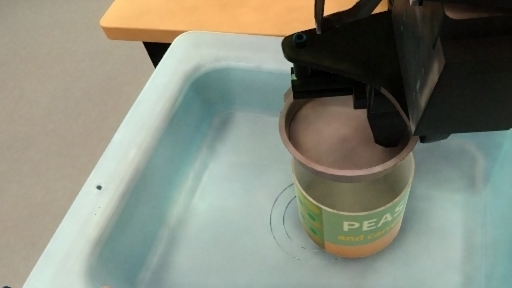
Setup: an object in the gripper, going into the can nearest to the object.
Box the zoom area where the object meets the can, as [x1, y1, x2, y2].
[250, 20, 470, 240]
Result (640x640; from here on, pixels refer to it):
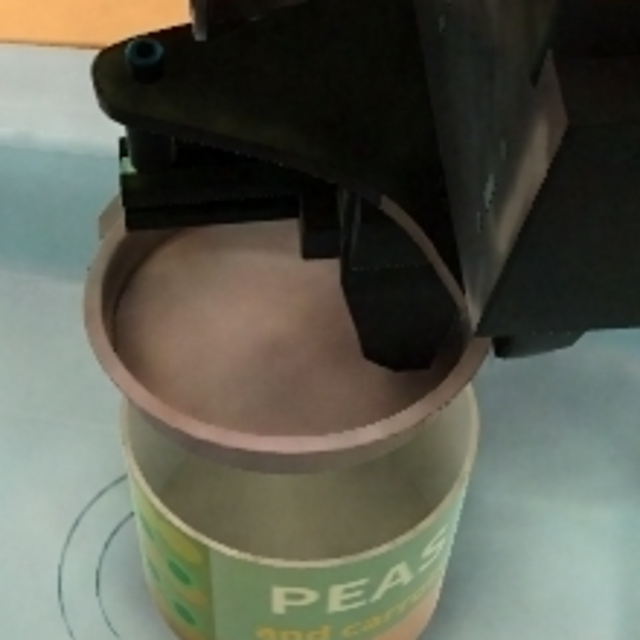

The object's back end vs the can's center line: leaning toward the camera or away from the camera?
away

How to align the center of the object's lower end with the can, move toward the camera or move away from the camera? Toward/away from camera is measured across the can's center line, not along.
toward

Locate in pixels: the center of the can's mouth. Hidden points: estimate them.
[294, 409]

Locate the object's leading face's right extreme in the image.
[465, 337]

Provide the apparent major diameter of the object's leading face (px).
356 px

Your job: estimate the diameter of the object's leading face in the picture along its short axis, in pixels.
259 px

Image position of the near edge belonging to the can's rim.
[291, 562]

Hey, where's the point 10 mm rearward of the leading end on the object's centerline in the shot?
[283, 292]

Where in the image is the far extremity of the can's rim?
[297, 280]

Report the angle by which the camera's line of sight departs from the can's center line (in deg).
34 degrees

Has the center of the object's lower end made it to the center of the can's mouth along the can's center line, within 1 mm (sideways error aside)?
no

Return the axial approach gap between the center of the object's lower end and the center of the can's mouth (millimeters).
17.5 mm

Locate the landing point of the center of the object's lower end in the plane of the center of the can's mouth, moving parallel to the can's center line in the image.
[280, 390]

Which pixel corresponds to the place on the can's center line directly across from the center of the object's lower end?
[296, 352]
